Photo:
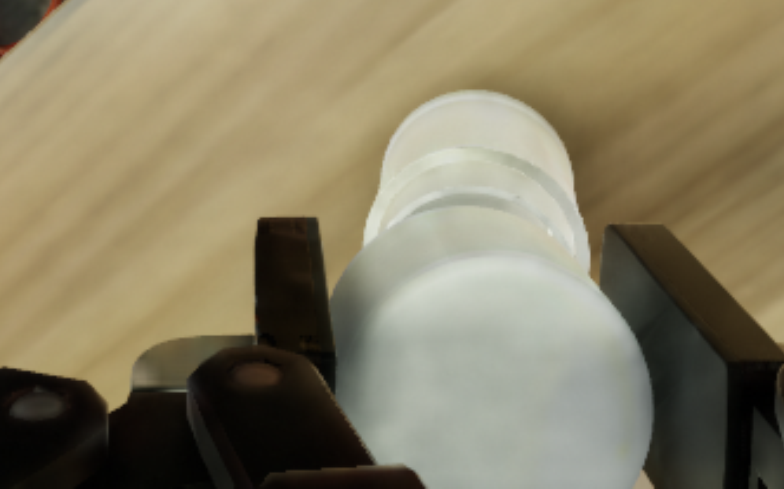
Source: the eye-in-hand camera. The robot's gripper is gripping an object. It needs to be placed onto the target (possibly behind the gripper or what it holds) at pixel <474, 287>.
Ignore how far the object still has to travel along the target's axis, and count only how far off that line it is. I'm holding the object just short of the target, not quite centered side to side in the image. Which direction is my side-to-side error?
Leftward.
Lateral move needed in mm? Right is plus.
1 mm
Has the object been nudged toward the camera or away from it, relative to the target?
Toward it
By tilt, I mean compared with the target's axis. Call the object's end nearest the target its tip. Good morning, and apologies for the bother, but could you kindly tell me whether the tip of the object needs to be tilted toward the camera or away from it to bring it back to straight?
Toward
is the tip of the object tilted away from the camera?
yes
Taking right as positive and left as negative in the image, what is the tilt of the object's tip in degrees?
-11°
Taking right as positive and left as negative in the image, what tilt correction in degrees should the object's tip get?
11°
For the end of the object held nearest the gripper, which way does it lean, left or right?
right
